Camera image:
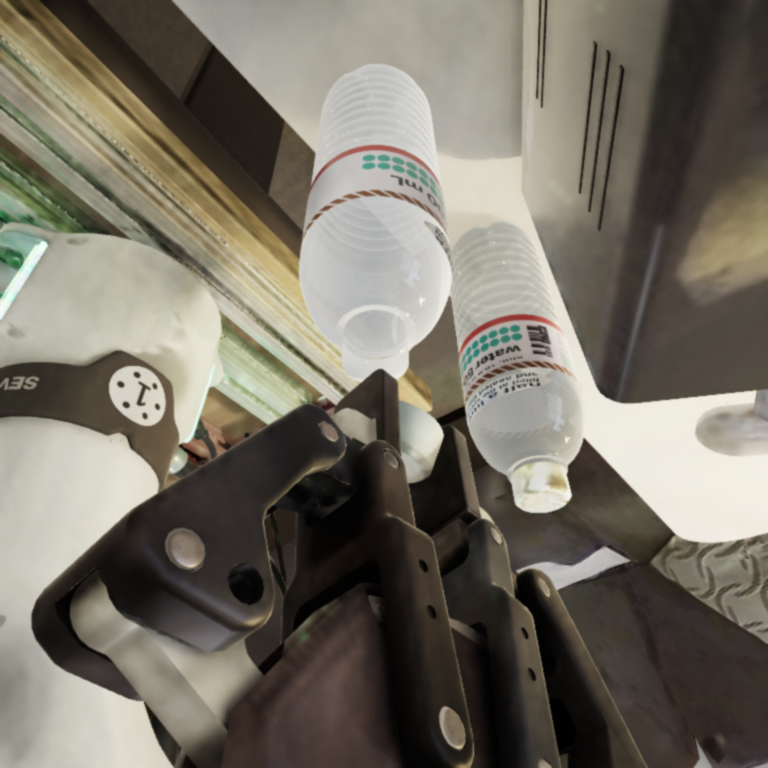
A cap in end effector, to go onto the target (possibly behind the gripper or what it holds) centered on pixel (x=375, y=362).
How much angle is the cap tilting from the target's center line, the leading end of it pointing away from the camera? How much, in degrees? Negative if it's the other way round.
-5

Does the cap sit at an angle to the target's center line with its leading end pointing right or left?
Right

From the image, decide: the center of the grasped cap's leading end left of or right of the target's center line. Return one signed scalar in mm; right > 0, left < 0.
8.7

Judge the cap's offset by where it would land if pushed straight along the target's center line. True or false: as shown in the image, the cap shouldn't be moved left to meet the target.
False

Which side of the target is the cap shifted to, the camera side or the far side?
The camera side, 2.8 mm.

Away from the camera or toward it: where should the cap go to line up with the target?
Away from it
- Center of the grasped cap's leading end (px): (402, 424)
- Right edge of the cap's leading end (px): (443, 437)
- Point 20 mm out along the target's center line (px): (375, 407)
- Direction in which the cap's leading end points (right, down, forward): [0.35, -0.77, 0.53]
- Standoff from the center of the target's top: 29.2 mm
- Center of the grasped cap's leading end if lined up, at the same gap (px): (375, 430)
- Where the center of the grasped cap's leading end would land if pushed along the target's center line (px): (399, 357)
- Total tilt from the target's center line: 22°
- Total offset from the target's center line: 9.2 mm
